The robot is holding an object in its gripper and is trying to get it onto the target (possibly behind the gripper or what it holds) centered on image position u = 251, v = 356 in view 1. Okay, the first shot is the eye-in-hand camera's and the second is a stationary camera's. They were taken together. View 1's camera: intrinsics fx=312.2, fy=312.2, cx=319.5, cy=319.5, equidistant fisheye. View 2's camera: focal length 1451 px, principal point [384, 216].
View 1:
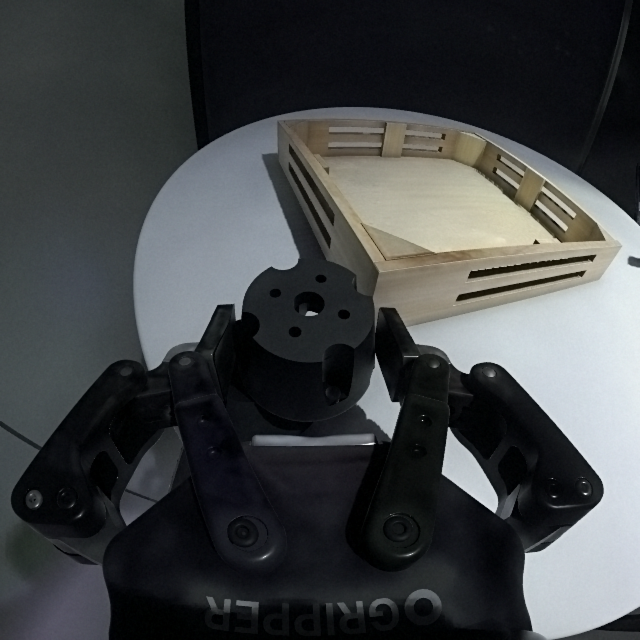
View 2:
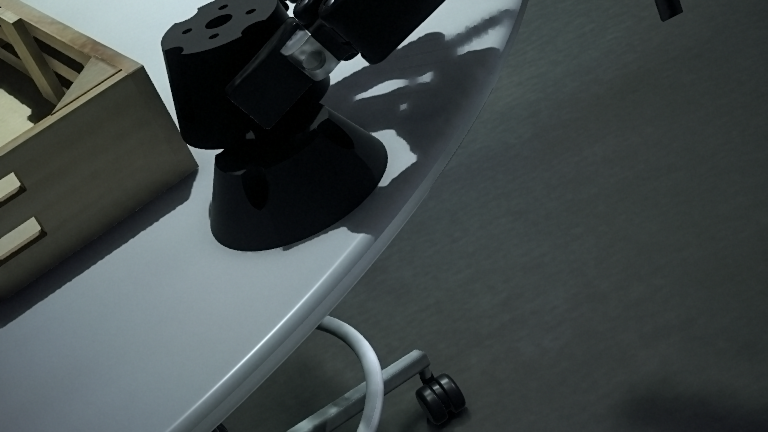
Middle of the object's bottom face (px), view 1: [306, 355]
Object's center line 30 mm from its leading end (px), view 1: [308, 315]
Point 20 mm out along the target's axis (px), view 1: [245, 330]
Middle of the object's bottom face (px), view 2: [255, 104]
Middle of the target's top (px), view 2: [271, 136]
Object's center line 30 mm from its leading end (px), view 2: [226, 38]
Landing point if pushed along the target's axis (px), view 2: [258, 111]
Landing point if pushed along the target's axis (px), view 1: [306, 359]
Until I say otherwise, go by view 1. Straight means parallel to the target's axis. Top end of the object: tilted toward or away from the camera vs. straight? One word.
toward
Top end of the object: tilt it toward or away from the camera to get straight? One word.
away
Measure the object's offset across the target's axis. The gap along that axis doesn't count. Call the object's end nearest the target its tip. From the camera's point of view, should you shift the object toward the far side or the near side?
The far side
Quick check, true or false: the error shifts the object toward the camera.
True
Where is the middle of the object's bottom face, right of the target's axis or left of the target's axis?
Right
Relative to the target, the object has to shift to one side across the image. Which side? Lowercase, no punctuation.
left
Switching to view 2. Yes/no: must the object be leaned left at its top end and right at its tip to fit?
yes
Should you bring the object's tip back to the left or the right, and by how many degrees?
The right, 3°
